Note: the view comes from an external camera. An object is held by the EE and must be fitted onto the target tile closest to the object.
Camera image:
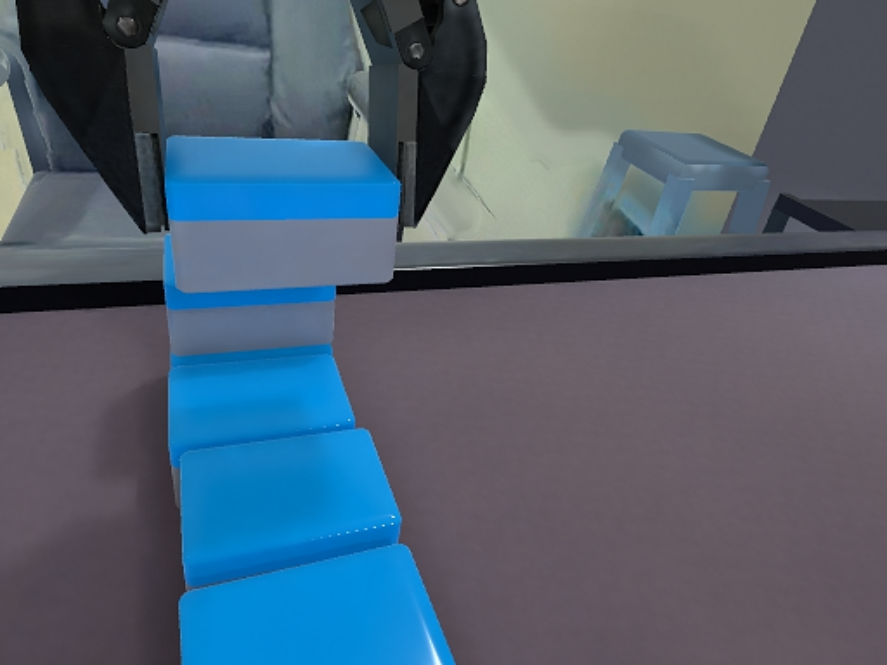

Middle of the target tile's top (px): (260, 392)
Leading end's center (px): (282, 258)
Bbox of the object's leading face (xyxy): [176, 229, 395, 296]
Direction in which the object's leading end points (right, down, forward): [-0.12, 0.85, 0.51]
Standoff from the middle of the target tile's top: 46.2 mm
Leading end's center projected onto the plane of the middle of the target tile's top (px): (281, 395)
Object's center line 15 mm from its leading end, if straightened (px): (282, 204)
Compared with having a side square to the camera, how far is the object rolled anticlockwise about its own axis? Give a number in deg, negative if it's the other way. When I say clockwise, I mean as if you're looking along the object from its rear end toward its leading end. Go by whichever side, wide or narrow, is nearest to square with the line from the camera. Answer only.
+7.2
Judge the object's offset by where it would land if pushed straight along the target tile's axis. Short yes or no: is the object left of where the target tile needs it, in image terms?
No
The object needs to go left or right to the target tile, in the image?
Left
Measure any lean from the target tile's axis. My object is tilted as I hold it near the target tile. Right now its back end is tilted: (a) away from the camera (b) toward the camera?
a
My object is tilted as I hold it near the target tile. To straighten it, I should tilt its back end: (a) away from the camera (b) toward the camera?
b
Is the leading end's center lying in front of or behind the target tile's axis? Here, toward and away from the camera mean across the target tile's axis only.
In front
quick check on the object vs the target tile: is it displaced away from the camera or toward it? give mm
toward the camera, 1.8 mm
